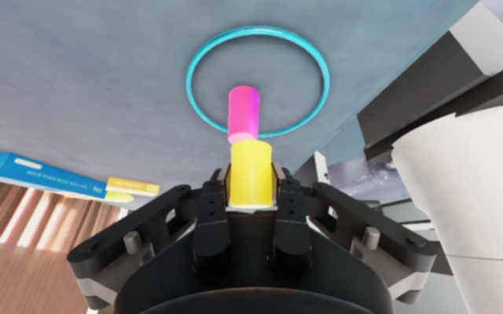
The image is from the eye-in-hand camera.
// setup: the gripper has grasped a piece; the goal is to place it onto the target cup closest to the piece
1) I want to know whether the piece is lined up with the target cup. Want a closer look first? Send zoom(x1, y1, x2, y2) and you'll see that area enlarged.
zoom(200, 80, 330, 210)
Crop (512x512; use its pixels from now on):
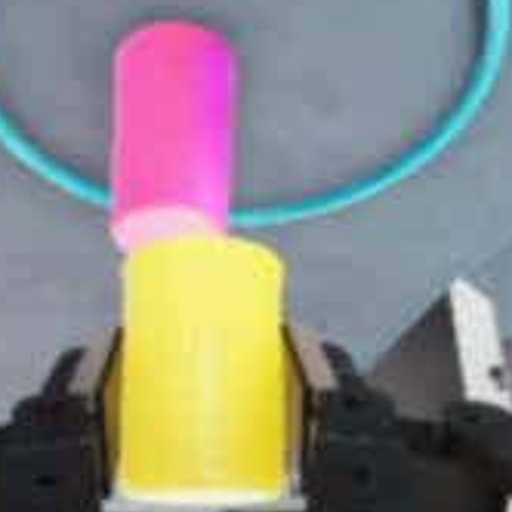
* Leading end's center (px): [202, 271]
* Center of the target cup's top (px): [168, 239]
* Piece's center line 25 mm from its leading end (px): [202, 374]
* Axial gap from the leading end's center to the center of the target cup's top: 9.4 mm
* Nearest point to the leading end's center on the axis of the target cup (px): [167, 273]
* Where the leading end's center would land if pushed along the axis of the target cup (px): [203, 236]
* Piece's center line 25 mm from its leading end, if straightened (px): [201, 372]
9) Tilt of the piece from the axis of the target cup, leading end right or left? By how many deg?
1° left
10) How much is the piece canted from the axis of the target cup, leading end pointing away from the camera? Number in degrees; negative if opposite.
-4
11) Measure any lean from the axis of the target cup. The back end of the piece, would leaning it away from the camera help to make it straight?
No
